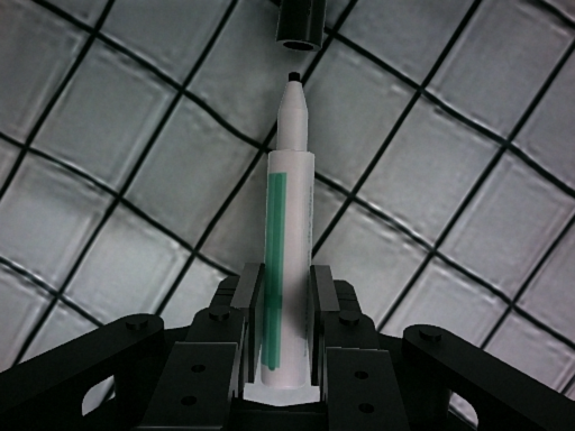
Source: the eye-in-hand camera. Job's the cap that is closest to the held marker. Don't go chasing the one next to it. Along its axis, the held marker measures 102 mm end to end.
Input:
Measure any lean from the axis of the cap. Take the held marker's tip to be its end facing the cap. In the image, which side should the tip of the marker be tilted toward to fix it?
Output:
Right
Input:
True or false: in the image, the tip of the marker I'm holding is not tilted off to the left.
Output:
False
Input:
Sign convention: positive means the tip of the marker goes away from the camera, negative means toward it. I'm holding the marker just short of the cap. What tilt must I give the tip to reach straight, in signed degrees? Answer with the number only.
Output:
-11
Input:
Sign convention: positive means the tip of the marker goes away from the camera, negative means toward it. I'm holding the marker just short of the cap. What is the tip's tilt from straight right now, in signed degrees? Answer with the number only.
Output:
11
